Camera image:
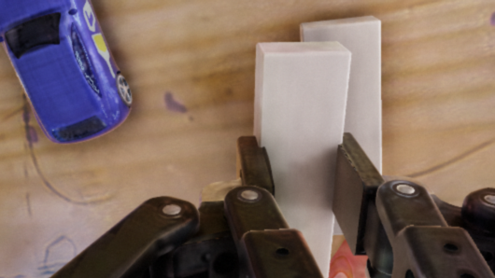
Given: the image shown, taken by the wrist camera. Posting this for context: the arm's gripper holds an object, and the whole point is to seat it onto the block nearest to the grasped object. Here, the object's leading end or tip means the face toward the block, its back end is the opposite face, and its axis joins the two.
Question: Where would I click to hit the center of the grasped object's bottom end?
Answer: [290, 158]
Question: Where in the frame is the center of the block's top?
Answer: [344, 137]
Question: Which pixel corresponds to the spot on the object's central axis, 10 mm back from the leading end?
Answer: [295, 171]
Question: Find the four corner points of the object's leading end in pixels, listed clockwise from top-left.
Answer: [255, 42], [338, 40], [318, 255], [249, 256]
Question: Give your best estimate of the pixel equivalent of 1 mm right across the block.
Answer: 3.0
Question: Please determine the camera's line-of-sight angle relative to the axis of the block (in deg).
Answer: 19
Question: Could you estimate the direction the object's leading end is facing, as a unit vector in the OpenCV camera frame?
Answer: [-0.03, -0.41, 0.91]
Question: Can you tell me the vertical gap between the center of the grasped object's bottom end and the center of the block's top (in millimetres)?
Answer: 12.8
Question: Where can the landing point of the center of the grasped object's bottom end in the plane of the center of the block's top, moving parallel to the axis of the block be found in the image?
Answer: [289, 145]
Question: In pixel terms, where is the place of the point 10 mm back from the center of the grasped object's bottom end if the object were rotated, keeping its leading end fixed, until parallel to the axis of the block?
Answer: [291, 169]
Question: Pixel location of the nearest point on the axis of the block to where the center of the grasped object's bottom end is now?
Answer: [349, 149]
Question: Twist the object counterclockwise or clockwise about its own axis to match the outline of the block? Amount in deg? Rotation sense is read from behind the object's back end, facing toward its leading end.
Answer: 6° counterclockwise
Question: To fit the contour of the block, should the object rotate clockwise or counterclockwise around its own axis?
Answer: Counterclockwise
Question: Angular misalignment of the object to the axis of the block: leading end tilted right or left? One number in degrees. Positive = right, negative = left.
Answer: -7
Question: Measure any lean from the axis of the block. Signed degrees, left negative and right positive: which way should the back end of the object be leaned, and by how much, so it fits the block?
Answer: -7°
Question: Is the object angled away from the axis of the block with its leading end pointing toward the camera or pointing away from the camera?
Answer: Toward
